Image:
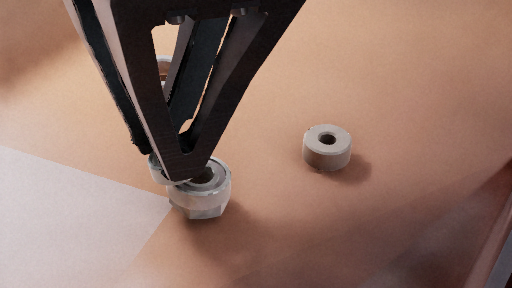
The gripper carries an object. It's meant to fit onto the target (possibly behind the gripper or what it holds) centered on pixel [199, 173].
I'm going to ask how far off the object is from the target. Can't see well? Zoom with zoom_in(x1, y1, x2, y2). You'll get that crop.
zoom_in(100, 98, 290, 288)
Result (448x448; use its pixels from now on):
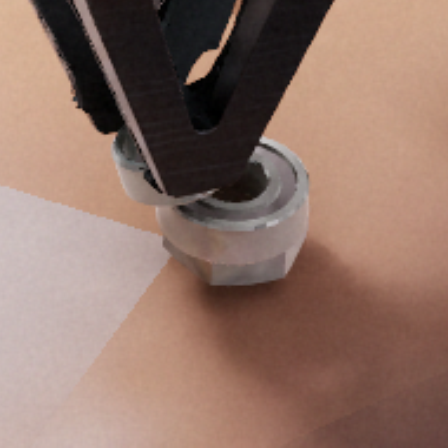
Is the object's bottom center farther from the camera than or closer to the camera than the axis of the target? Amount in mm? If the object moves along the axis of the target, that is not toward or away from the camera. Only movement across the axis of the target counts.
Closer, 4.2 mm
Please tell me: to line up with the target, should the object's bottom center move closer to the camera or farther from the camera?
Farther
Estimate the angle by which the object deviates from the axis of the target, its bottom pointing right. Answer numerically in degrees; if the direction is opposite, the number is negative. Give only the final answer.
18
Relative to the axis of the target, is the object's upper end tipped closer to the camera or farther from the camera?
Farther
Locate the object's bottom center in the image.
(184, 171)
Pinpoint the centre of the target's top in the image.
(233, 177)
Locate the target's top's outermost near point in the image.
(232, 227)
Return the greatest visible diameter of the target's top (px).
153 px
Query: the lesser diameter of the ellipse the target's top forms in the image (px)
97 px
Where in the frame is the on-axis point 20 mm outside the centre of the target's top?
(238, 66)
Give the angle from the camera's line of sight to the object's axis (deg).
58°
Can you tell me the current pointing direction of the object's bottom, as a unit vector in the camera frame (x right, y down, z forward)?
[0.26, 0.81, 0.53]
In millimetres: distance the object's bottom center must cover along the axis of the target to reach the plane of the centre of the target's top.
4.2 mm
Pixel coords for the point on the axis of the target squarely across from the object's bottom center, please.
(234, 154)
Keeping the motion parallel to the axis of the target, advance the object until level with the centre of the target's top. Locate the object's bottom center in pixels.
(184, 194)
